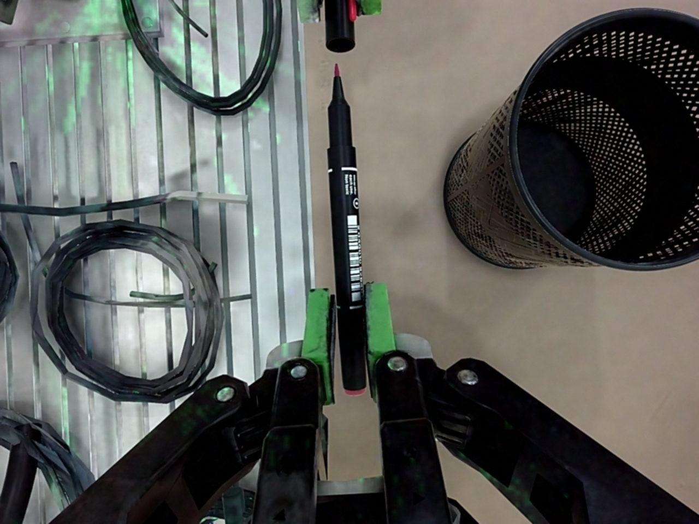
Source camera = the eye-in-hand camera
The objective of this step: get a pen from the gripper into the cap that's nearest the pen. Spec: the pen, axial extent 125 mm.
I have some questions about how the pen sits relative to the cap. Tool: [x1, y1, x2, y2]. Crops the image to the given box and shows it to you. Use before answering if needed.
[260, 10, 380, 130]
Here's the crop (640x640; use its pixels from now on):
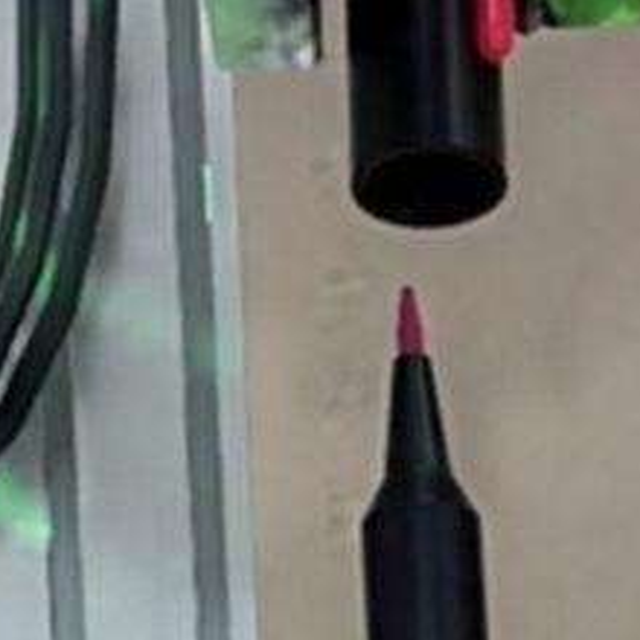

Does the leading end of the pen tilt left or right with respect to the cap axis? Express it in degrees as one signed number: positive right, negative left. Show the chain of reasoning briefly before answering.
Leading end at (407, 285)
20 mm back along its center line: (424, 581)
If it were straight, that would be at (417, 574)
The difference has a component of 6.1 px right
At about 14.41 px/mm, that's 6.1 / 14.41 = 0.4 mm
Its back end leans asin(0.4 / 20) = 1° that way, so its leading end points left
=> -1

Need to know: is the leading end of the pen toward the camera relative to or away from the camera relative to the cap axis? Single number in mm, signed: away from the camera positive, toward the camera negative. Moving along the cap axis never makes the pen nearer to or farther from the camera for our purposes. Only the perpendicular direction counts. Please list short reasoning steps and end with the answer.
Leading end at (407, 285), cap at (429, 188)
Gap along the axis ≈ 5.6 mm
Pushed straight in, it lands at (404, 203)
Its miss has a component of 14.5 px away from the camera
Scale that way ≈ 7.82 px/mm
Offset = 14.5 / 7.82 = 1.9 mm
=> 1.9

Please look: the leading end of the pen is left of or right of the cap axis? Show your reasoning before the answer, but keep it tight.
Leading end at (407, 285), cap at (429, 188)
Gap along the axis ≈ 5.6 mm
Pushed straight in, it lands at (404, 203)
Its miss has a component of 25.6 px left
Scale that way ≈ 14.57 px/mm
Offset = 25.6 / 14.57 = 1.8 mm
=> left

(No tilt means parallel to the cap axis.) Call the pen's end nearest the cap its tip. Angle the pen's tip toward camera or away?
away
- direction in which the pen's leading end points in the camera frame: [-0.06, -1.00, -0.07]
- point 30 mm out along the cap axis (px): (445, 627)
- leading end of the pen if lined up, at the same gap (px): (432, 271)
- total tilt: 4°
